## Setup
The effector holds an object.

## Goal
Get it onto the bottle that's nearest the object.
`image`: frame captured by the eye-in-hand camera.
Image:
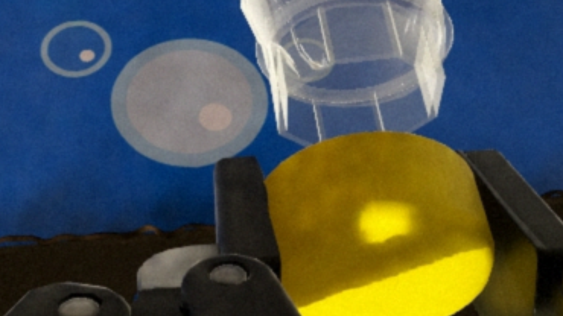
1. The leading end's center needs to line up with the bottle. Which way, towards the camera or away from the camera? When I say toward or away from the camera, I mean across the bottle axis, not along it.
away

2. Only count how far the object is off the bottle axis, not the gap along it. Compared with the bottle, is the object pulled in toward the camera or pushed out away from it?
Pulled in

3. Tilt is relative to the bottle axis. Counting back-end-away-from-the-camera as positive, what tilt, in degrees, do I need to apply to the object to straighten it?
7 degrees
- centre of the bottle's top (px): (360, 107)
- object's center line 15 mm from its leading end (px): (380, 280)
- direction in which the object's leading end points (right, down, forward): [-0.06, -0.74, 0.67]
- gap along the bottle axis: 20.6 mm
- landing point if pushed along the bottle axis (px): (342, 98)
